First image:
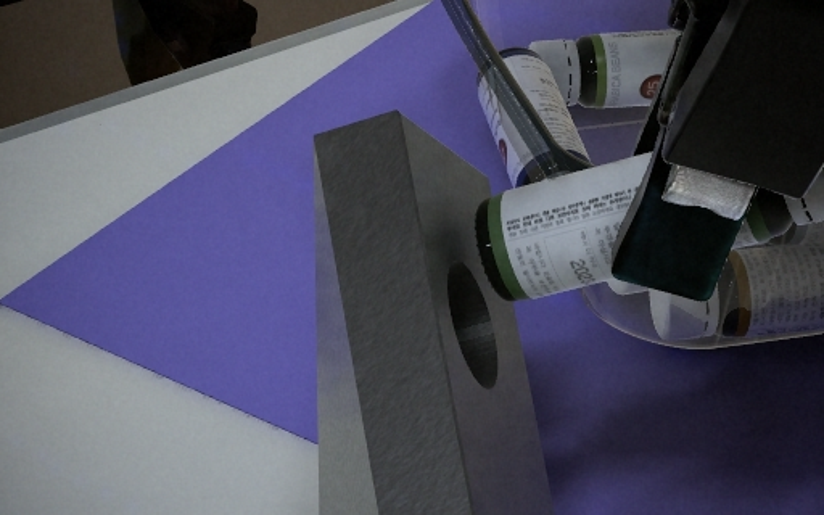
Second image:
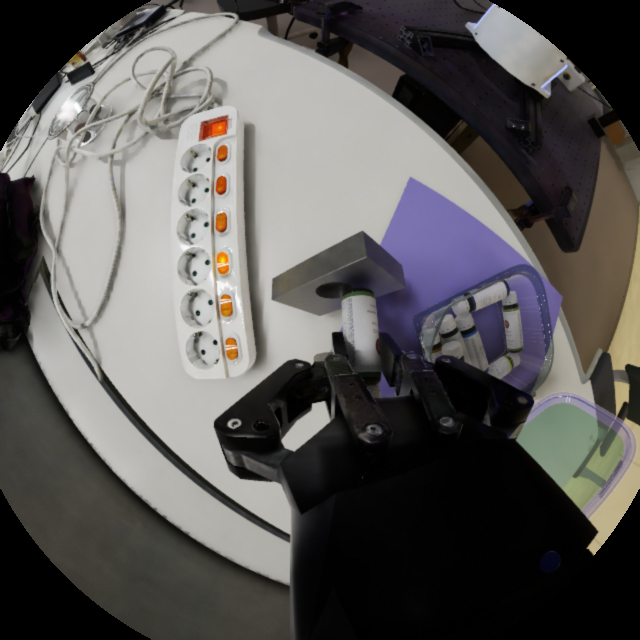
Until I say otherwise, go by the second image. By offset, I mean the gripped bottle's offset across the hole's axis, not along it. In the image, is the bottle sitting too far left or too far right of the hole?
Right
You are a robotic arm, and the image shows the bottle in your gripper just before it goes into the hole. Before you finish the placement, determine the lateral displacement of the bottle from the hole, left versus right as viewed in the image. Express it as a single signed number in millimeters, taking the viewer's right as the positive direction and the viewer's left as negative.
+16.7 mm
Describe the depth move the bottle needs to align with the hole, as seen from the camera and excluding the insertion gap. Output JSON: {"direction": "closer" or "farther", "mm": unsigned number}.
{"direction": "farther", "mm": 4.3}
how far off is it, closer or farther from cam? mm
closer, 4.3 mm
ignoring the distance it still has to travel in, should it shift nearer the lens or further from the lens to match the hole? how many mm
further from the lens, 4.3 mm
